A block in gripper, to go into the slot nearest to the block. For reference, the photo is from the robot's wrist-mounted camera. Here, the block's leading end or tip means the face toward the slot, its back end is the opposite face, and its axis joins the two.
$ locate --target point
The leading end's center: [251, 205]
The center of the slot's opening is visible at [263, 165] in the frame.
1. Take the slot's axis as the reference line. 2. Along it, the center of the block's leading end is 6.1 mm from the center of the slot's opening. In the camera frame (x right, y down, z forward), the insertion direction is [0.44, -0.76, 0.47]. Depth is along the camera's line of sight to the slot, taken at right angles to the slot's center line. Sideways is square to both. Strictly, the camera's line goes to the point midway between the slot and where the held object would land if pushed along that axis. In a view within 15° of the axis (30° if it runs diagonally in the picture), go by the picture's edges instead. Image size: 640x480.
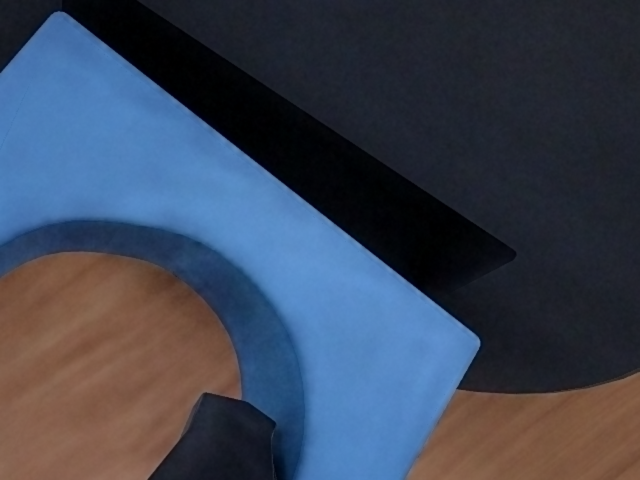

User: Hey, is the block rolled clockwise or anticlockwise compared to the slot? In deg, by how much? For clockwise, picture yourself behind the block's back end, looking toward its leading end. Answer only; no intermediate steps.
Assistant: 7 degrees clockwise

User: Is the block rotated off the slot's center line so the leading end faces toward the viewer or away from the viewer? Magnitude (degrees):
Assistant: 10 degrees toward

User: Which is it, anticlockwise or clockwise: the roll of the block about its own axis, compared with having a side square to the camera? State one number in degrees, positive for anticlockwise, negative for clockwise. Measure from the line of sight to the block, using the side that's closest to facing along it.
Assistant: -4

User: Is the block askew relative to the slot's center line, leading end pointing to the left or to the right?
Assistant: Right

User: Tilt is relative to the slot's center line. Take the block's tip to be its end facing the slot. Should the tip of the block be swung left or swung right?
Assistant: It should be swung left.

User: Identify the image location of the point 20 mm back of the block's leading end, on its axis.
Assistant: [160, 328]

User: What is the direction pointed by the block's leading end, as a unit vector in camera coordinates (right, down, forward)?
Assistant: [0.54, -0.78, 0.32]

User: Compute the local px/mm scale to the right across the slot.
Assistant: 7.4

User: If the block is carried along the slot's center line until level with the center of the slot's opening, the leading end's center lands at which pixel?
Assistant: [273, 172]

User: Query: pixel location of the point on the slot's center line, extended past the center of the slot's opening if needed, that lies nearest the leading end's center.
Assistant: [241, 198]
